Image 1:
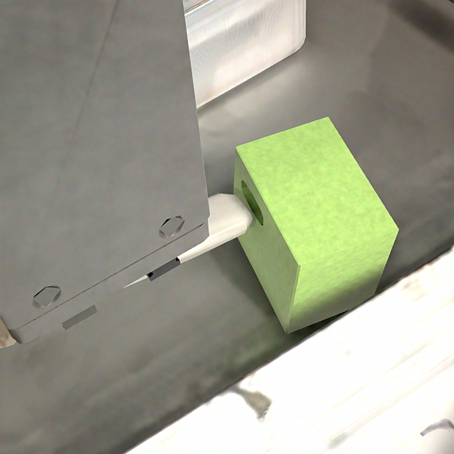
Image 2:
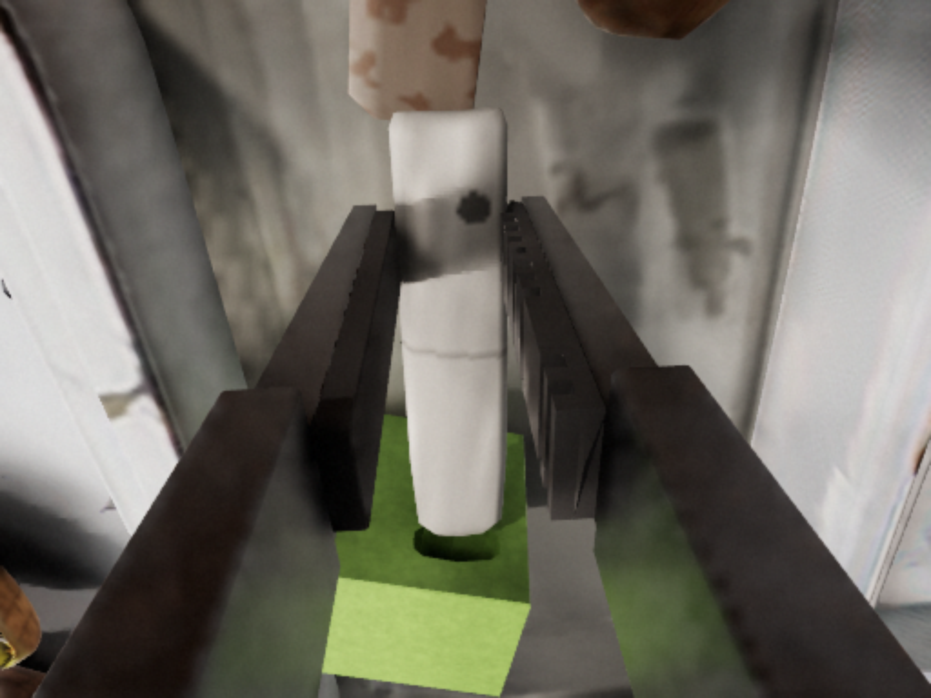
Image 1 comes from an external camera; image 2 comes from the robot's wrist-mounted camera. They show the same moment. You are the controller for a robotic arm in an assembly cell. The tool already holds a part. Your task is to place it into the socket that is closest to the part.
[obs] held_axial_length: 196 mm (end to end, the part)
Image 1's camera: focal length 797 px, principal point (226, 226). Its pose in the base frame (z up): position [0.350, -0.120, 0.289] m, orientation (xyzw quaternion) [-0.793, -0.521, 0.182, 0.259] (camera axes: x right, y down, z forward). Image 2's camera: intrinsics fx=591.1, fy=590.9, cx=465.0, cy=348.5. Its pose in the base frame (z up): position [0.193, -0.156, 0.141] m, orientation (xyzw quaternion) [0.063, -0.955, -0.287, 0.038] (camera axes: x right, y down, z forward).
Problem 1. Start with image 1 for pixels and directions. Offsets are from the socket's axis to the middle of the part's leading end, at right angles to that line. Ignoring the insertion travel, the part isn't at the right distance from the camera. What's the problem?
It's too far from the camera.
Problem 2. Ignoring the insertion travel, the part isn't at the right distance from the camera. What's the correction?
Bring it closer to the camera.
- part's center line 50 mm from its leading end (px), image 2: (457, 370)
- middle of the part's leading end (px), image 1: (244, 207)
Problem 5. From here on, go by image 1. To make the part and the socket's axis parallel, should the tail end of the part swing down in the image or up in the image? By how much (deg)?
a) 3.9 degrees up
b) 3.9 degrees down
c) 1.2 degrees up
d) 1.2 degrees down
a
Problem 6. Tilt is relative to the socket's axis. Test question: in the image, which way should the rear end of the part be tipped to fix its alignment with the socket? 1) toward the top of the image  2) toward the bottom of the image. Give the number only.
1
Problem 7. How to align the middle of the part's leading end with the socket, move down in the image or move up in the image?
up
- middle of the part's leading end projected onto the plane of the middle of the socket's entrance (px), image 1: (251, 204)
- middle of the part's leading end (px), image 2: (460, 527)
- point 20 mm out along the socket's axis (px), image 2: (469, 483)
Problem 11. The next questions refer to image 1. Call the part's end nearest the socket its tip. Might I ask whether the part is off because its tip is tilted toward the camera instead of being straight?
No
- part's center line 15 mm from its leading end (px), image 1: (211, 221)
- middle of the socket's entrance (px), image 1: (252, 202)
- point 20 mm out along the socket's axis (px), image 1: (204, 219)
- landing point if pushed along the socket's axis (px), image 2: (458, 536)
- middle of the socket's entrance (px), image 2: (456, 542)
